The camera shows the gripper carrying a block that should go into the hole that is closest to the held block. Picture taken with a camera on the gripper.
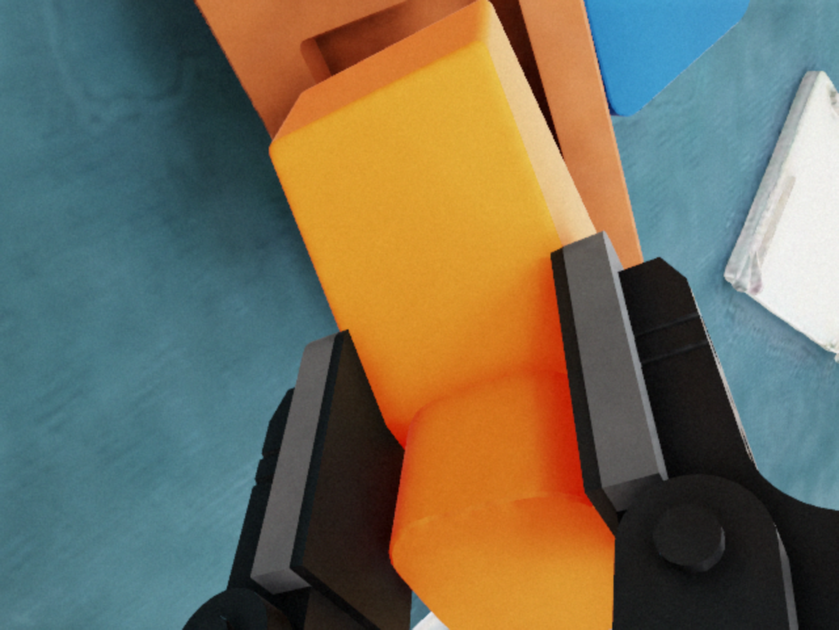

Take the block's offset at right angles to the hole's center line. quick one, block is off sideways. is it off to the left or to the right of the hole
to the right

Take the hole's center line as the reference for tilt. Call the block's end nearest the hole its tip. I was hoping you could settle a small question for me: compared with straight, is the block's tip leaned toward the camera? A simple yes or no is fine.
No

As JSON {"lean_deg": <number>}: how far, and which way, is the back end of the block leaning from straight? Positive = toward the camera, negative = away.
{"lean_deg": 3.8}

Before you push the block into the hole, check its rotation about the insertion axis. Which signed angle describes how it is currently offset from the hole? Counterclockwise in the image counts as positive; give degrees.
+7.9°

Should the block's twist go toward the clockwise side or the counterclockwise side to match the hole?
clockwise

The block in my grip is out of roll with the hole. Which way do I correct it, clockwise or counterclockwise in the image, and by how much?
Clockwise, by 7.9°.

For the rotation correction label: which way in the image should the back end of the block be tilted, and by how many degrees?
Right, 4.3°
